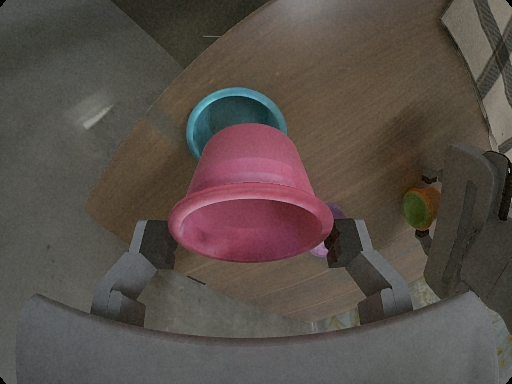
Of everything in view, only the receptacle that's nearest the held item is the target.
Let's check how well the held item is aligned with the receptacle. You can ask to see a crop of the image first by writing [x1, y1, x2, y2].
[110, 30, 360, 280]
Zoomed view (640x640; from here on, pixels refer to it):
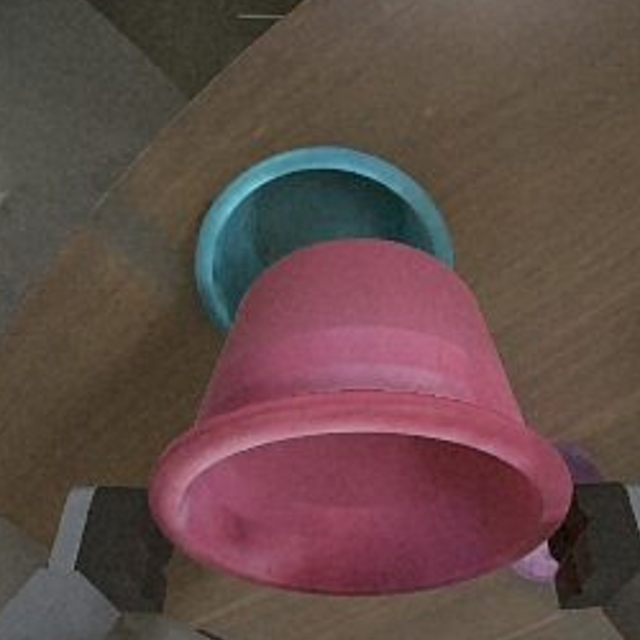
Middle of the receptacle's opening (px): (322, 277)
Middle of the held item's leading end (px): (358, 334)
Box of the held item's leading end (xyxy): [236, 235, 479, 407]
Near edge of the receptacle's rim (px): (325, 168)
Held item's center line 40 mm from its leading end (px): (359, 502)
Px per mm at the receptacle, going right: 3.5
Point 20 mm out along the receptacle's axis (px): (319, 311)
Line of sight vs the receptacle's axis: 26°
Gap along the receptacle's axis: 42.3 mm
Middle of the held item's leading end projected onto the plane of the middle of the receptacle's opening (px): (356, 254)

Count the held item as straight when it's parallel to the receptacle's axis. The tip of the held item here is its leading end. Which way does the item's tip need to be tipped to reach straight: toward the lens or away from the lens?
Away from the lens, by 13°.

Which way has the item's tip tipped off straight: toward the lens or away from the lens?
Toward the lens, by 13°.

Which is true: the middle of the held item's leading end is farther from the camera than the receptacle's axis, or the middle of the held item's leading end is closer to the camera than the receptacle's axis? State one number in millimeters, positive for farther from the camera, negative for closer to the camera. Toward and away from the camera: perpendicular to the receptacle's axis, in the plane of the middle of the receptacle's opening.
-7.5

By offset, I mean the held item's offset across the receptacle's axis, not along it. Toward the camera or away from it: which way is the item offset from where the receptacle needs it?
Toward
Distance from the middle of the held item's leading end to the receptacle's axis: 11.9 mm
